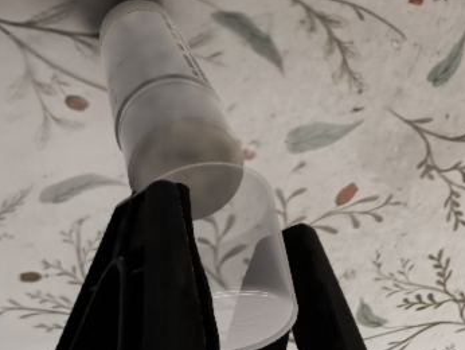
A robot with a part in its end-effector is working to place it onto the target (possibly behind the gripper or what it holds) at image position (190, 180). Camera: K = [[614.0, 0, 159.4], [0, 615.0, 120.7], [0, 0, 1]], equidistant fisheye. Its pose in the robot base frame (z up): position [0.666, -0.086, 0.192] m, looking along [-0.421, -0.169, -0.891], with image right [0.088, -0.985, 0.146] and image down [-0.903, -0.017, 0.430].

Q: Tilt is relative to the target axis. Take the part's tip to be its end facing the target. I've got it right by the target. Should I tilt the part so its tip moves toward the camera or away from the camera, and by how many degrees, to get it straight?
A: Tip away from the camera, 16.8°
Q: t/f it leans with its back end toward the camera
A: false
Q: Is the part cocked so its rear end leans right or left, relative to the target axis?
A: Left
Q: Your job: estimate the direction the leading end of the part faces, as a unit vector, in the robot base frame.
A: [0.33, -0.03, -0.94]
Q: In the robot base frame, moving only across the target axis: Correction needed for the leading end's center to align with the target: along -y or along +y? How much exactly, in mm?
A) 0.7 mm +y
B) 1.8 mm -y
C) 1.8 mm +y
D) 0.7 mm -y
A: C
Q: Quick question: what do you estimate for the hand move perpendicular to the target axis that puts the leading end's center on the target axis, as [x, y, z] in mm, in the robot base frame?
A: [2.4, 1.8, 0.0]
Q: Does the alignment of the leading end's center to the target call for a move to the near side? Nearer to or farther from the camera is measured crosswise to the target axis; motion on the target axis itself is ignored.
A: Yes
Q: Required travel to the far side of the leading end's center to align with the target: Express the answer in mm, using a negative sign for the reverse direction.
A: -2.9
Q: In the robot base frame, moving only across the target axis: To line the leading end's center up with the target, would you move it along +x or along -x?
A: +x
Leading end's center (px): (204, 207)
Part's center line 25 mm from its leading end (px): (223, 328)
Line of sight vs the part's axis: 53.4°
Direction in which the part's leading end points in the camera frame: [-0.08, -0.70, 0.71]
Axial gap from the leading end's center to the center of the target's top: 5.9 mm
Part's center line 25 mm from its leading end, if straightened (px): (237, 296)
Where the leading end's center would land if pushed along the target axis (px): (198, 191)
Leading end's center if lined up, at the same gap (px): (196, 197)
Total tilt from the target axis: 19.1°
